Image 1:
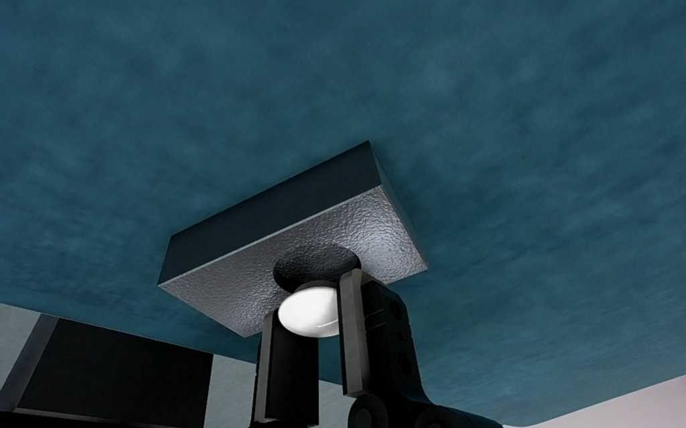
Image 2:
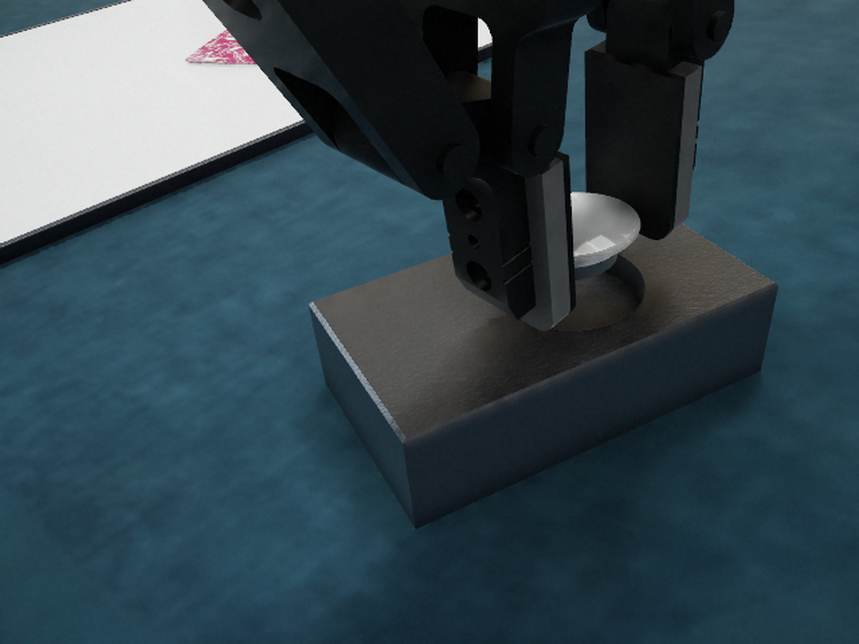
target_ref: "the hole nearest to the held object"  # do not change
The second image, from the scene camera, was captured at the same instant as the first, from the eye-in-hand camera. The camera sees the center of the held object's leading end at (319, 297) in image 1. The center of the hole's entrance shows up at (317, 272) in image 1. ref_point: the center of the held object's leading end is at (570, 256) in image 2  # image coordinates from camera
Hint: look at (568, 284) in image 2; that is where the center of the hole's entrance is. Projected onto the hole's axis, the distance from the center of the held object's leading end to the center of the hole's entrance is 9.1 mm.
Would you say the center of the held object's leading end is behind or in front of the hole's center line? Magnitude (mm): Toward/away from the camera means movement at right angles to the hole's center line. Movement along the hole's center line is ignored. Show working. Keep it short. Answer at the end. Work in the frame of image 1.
Image 1: leading end at (319, 297), hole at (317, 272)
Image 2: leading end at (570, 256), hole at (568, 284)
Let g be the gap along the axis, d the offset away from image 1's camera, and s the offset to the right in image 1
s ≈ 0.0 mm
In image 1 it looks 8.9 mm out along the axis: 0.81 g + 0.59 d = 8.9
In image 2 it looks 5.9 mm out along the axis: 0.82 g - 0.57 d + 0.08 s = 5.9
Solving: g = 9.0 mm, d = 2.7 mm
Final answer: 2.7 mm behind
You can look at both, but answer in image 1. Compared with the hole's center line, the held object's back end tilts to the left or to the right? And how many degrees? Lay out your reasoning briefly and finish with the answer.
Leading end at (319, 297)
10 mm back along its center line: (320, 321)
If it were straight, that would be at (322, 322)
The difference has a component of 1.7 px to the left
At about 2.94 px/mm, that's 1.7 / 2.94 = 0.6 mm
Its back end leans asin(0.6 / 10) = 3° that way, so its leading end points to the right
Final answer: 3° left
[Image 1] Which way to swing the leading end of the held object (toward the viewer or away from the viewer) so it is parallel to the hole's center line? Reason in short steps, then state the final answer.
Leading end at (319, 297)
10 mm back along its center line: (320, 321)
If it were straight, that would be at (322, 322)
The difference has a component of 0.9 px toward the viewer
At about 1.47 px/mm, that's 0.9 / 1.47 = 0.6 mm
Its back end leans asin(0.6 / 10) = 3° that way, so its leading end points away from the viewer
Final answer: Toward
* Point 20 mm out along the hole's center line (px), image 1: (321, 320)
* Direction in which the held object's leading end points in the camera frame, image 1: [-0.06, -0.66, 0.75]
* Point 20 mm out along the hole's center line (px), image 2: (569, 205)
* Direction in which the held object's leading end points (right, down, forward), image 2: [0.15, 0.82, 0.56]
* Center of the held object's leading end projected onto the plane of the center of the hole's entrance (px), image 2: (569, 291)
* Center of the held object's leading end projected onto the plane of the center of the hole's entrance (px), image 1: (318, 276)
